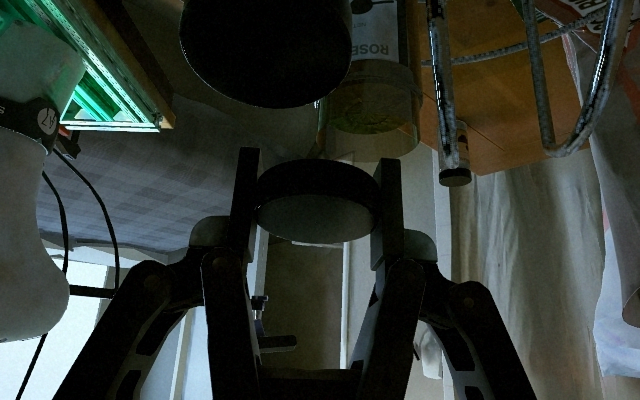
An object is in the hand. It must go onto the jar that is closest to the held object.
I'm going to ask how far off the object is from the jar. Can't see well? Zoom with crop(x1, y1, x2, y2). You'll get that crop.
crop(150, 0, 510, 360)
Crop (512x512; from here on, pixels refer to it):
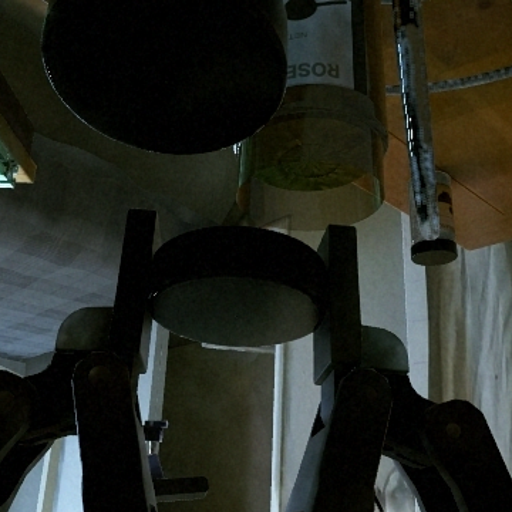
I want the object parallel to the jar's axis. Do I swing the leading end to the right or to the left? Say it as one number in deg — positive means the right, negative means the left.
0
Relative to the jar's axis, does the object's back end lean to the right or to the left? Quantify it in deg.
0°
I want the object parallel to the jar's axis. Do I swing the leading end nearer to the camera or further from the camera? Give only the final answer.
nearer
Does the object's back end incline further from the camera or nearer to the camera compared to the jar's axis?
nearer
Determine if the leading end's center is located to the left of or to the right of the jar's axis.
left
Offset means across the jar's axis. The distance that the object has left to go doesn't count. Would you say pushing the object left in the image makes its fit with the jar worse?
Yes
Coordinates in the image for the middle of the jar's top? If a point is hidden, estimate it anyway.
(309, 159)
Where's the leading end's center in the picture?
(238, 272)
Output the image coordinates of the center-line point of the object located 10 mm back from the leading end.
(236, 307)
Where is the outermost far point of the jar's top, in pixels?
(305, 191)
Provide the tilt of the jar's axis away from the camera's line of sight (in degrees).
58°
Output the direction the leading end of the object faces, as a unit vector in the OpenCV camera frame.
[0.04, -0.89, 0.46]
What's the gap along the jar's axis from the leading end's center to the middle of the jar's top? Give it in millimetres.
34.6 mm
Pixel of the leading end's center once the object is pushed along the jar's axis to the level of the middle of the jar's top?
(244, 156)
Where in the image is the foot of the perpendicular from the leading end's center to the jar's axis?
(308, 275)
